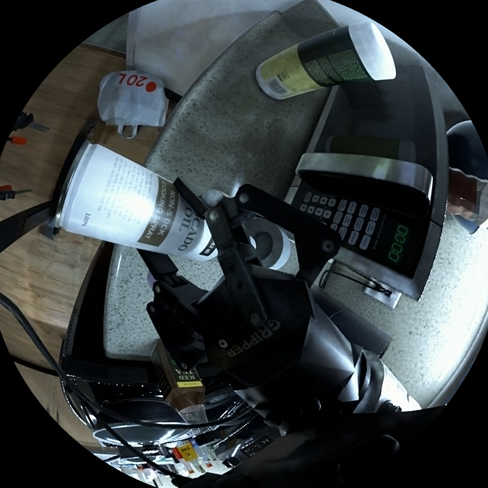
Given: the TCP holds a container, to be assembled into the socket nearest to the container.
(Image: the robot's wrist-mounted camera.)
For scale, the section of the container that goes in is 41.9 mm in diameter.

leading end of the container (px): (245, 247)
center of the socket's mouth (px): (256, 244)
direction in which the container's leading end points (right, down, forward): [0.51, 0.20, 0.84]
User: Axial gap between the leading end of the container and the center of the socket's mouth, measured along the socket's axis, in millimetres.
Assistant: Unclear at this size: roughly 0 to 18 mm. A closer look would settle it.
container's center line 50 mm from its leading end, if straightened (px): (224, 241)
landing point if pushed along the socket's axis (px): (248, 248)
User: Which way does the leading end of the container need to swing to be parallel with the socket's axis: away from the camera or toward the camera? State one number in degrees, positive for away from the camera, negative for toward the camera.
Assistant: 7
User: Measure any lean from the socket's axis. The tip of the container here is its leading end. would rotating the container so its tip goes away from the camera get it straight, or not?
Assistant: yes
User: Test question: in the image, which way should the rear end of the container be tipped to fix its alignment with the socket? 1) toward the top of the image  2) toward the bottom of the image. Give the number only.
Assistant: 2
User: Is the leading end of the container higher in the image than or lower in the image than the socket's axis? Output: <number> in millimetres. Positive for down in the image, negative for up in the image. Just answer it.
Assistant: 8.3
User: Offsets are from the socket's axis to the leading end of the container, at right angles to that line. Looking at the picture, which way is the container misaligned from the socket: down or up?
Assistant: Down
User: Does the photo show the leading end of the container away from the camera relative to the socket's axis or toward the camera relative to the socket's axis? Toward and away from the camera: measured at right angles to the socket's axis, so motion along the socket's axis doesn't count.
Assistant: away
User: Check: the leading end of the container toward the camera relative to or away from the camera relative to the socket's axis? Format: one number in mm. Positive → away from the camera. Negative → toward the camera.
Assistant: 9.8
